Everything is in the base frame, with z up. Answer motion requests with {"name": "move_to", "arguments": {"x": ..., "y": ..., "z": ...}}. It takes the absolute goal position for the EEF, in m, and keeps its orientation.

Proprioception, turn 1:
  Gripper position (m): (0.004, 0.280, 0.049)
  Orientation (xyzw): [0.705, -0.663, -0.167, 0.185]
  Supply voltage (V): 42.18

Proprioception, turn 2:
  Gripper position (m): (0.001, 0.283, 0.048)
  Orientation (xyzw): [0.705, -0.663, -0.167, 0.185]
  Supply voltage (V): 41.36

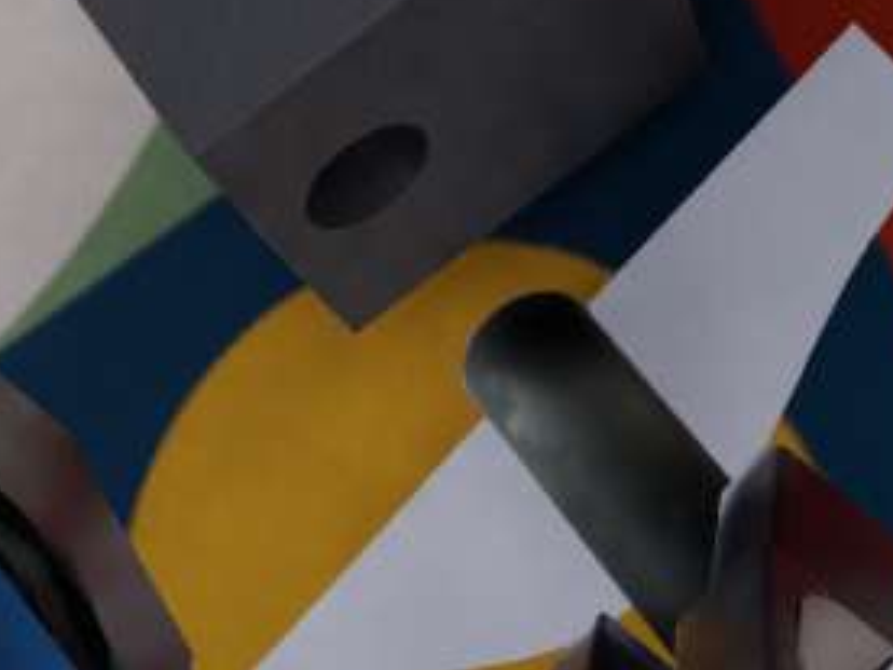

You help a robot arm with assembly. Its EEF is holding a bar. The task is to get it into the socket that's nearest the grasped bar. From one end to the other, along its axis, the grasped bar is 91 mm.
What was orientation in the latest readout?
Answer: [0.705, -0.663, -0.167, 0.185]

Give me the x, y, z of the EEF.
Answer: (0.001, 0.283, 0.048)

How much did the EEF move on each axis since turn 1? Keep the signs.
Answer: (-0.003, 0.003, -0.001)
